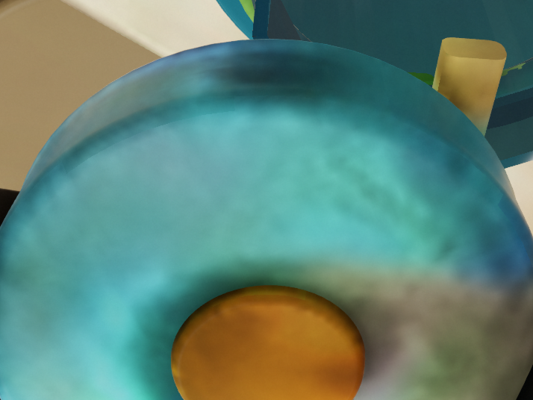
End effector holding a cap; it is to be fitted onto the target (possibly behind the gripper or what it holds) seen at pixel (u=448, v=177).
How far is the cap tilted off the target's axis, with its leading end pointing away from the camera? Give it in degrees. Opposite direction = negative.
12.9
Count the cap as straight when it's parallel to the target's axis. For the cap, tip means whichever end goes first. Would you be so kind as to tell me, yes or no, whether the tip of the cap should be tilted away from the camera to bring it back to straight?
No
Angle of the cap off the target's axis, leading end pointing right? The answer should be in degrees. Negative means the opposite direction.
-2.2
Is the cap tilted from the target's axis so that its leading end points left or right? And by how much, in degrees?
2.2° left
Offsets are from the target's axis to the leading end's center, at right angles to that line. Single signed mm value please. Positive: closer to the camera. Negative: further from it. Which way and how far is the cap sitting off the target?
-0.7
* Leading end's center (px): [274, 267]
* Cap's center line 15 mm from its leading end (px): [272, 342]
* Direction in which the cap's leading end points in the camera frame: [-0.09, -0.44, 0.89]
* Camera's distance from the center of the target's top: 12.3 cm
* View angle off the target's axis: 44.8°
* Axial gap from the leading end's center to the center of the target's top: 14.4 mm
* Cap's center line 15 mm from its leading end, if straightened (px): [270, 361]
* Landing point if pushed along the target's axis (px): [276, 194]
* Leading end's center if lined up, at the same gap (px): [462, 248]
